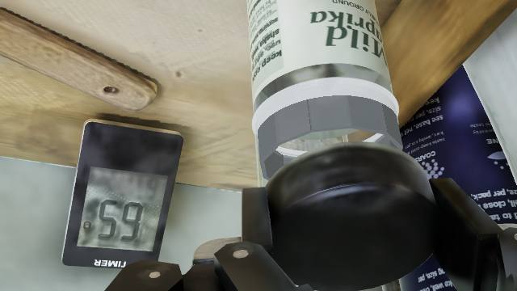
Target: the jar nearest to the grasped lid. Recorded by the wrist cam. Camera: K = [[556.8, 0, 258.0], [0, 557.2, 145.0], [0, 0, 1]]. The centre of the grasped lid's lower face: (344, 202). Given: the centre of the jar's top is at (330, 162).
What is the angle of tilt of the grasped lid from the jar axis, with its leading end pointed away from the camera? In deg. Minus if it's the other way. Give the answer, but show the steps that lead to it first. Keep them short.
If it were straight, the grasped lid would be seen about 68° from end-on
It's seen about 50° from end-on
Its tail end leans 68 - 50 = 18° nearer to the camera, so its leading end points further from the camera
Answer: 18
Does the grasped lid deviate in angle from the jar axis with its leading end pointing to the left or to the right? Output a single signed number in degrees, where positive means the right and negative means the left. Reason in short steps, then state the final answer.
Leading end at (344, 202)
10 mm back along its center line: (349, 228)
If it were straight, that would be at (348, 233)
The difference has a component of 1.7 px to the right
At about 3.43 px/mm, that's 1.7 / 3.43 = 0.5 mm
Its tail end leans asin(0.5 / 10) = 3° that way, so its leading end points to the left
Answer: -3
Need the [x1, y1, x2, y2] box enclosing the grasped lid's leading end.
[260, 140, 428, 252]
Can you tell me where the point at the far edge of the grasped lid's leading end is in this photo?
(351, 251)
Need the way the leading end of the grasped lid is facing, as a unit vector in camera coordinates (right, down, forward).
[-0.05, -0.68, 0.73]
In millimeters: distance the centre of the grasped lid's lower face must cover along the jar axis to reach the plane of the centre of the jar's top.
13.8 mm
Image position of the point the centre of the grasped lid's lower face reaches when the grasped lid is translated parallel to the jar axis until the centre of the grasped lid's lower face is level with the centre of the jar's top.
(338, 162)
